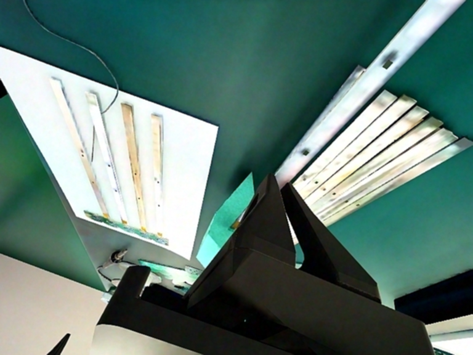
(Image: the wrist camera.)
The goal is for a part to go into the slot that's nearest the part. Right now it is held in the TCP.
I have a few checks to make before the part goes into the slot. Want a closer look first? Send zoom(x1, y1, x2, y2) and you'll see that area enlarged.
zoom(160, 160, 260, 260)
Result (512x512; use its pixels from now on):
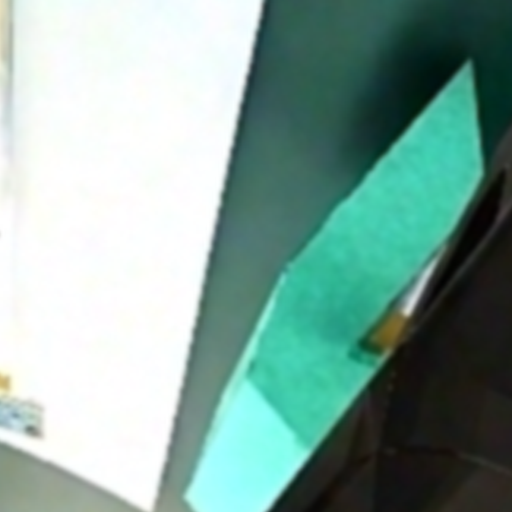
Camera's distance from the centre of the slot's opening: 20.3 cm
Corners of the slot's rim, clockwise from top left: [351, 343], [412, 367], [408, 382], [346, 357]
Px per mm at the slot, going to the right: 6.4
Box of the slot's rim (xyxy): [346, 343, 412, 382]
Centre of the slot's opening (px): [379, 362]
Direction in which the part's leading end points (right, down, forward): [-0.39, 0.56, 0.73]
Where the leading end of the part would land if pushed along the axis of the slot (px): [379, 360]
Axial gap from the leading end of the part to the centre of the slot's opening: 2 mm
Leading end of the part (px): [384, 354]
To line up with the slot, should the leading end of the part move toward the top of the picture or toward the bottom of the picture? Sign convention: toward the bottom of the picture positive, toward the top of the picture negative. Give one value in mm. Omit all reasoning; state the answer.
0
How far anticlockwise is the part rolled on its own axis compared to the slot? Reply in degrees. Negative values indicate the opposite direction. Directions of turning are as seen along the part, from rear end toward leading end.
2
